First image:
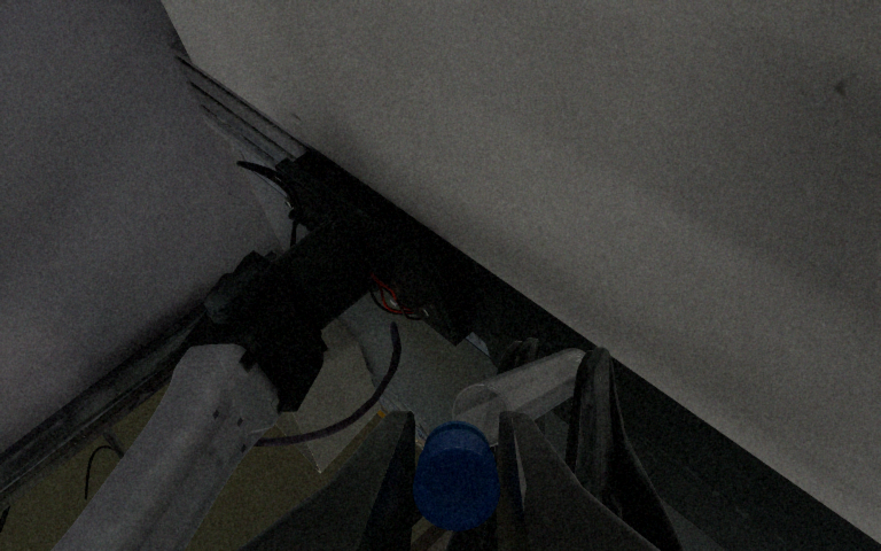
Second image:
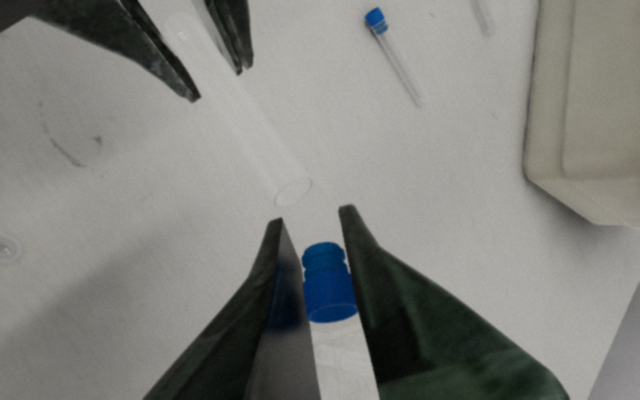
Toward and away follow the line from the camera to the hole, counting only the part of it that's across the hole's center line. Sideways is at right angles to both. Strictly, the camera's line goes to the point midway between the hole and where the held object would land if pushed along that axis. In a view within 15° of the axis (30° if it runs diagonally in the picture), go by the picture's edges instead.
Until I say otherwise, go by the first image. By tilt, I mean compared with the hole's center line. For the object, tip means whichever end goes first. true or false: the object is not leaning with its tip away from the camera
false
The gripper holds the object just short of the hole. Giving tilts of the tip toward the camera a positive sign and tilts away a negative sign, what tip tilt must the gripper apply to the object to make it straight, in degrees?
+15°
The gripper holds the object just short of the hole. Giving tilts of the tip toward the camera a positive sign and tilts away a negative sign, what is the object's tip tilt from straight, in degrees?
-15°
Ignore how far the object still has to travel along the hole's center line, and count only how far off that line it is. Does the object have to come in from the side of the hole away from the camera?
No
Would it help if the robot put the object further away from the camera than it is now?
Yes
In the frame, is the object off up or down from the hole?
down
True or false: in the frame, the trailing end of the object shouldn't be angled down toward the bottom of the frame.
True
